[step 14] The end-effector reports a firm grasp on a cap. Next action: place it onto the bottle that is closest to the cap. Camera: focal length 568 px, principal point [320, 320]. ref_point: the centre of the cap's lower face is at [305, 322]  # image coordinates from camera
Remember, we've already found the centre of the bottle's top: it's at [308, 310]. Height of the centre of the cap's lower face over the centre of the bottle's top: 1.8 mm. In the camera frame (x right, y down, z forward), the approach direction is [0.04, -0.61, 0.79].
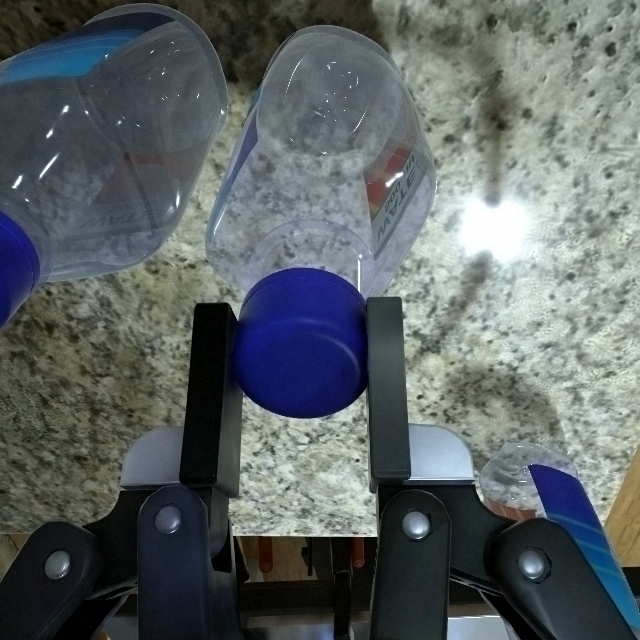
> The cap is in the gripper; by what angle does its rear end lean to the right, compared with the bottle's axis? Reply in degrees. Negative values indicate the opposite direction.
0.7
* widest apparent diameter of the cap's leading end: 131 px
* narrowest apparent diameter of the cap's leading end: 104 px
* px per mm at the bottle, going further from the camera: 3.4
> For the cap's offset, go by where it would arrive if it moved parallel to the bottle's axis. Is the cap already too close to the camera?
No
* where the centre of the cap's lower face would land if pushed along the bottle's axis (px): [305, 317]
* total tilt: 1.0°
